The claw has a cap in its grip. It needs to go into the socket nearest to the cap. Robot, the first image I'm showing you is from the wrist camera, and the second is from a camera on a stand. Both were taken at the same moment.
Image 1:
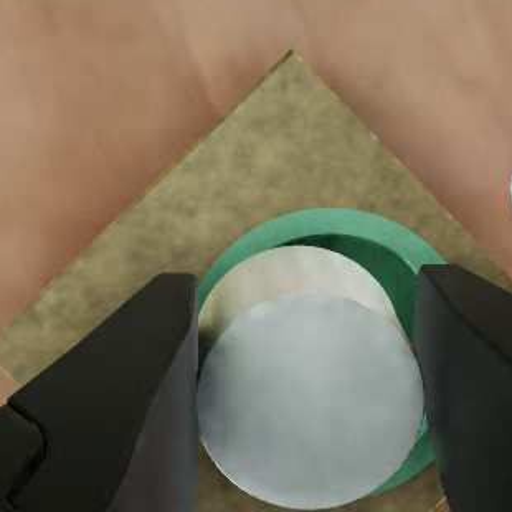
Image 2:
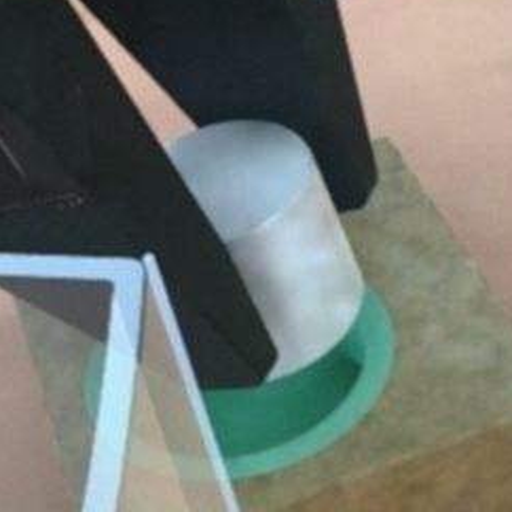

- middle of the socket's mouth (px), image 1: (329, 356)
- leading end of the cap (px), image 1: (296, 345)
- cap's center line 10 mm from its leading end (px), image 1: (303, 374)
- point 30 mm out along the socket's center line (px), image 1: (364, 434)
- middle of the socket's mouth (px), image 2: (236, 358)
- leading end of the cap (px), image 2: (261, 311)
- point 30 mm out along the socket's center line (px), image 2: (167, 144)
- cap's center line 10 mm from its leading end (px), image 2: (233, 241)
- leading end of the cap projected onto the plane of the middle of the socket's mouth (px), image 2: (269, 336)
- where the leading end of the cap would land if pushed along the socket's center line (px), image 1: (294, 338)

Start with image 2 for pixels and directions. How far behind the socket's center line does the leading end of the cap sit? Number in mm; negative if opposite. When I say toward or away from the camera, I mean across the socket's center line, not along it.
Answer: 1.9

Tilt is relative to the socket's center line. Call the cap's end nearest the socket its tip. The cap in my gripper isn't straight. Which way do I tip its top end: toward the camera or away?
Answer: Toward the camera.

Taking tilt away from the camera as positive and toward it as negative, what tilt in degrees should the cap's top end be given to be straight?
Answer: -3°

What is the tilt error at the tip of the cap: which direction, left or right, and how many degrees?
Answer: Right, 4°

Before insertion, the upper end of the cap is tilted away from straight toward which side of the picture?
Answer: Left

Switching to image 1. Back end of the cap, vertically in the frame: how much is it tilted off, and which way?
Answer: 5°, down

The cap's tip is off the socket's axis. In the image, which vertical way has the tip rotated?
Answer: Up
